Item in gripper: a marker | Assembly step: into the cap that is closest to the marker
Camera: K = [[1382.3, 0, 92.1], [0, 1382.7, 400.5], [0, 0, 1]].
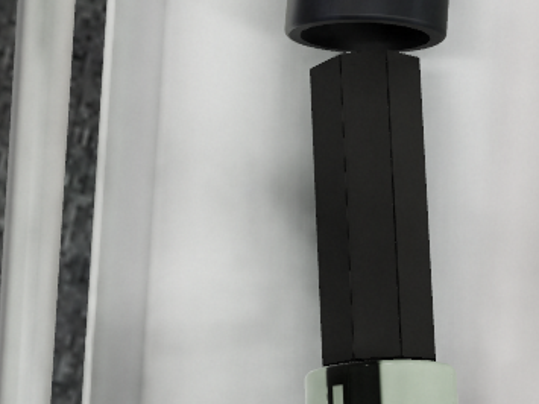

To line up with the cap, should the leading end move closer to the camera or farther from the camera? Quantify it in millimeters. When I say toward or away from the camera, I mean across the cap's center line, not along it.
Closer, 3 mm
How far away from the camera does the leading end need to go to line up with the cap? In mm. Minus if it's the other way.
-3
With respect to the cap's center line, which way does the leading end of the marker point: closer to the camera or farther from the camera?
Farther
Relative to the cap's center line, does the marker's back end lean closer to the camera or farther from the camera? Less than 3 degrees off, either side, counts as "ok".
Closer
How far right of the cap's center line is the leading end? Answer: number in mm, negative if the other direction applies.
0
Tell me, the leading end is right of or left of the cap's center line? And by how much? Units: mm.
0 mm
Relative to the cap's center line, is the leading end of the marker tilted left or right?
Left
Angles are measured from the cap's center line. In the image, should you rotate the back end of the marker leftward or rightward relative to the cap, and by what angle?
Leftward, 6.8°
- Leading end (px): (365, 71)
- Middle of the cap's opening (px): (364, 37)
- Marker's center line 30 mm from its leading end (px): (376, 315)
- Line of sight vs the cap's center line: 77.4 degrees
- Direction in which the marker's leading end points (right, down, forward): [-0.02, -0.99, 0.13]
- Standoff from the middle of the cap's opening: 3 mm
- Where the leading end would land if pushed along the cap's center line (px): (367, 43)
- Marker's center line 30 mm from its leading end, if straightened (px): (345, 319)
